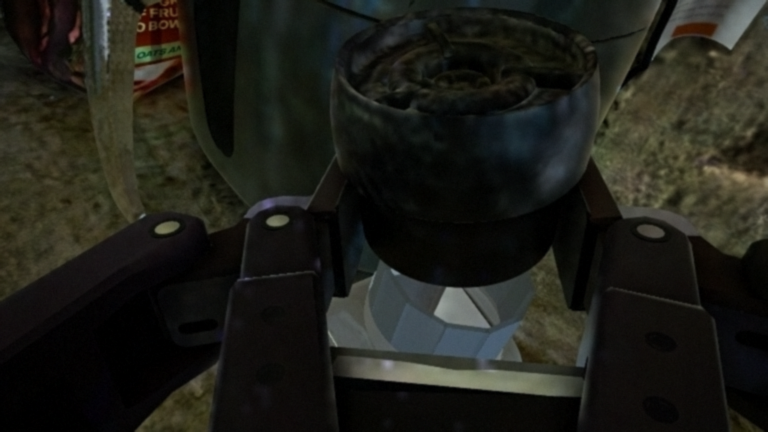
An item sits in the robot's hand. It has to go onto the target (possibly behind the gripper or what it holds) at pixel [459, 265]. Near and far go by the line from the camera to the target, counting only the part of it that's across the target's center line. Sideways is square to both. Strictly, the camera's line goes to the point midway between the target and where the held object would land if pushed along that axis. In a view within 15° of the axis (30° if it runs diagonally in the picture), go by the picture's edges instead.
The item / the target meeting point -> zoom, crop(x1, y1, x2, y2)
crop(220, 0, 650, 430)
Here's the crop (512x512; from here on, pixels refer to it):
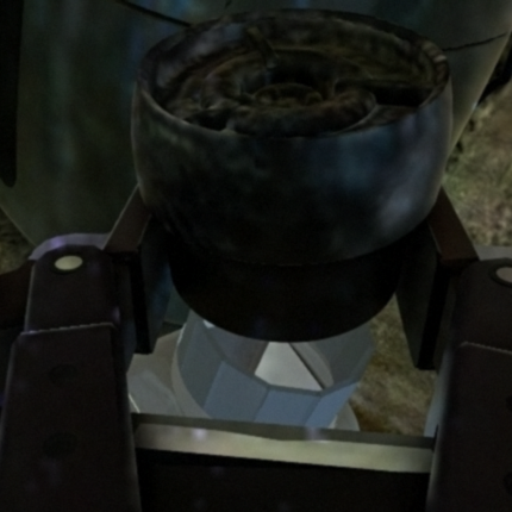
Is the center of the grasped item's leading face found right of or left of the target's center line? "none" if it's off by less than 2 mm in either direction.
left
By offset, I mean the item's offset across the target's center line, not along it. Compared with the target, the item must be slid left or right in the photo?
Right
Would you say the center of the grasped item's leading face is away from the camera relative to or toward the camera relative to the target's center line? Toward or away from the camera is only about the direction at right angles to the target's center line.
away
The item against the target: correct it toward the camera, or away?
toward the camera
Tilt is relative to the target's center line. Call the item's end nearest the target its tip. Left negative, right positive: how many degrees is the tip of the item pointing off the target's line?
14.9°
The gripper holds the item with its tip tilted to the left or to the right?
The tip is tilted to the right.
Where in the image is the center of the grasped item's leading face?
(281, 258)
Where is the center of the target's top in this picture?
(285, 316)
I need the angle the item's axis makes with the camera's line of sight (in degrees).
48.0 deg
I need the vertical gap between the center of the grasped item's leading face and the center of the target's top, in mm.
13.8 mm
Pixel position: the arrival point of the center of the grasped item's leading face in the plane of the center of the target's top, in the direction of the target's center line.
(262, 302)
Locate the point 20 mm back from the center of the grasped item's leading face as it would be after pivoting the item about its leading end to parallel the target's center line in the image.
(314, 181)
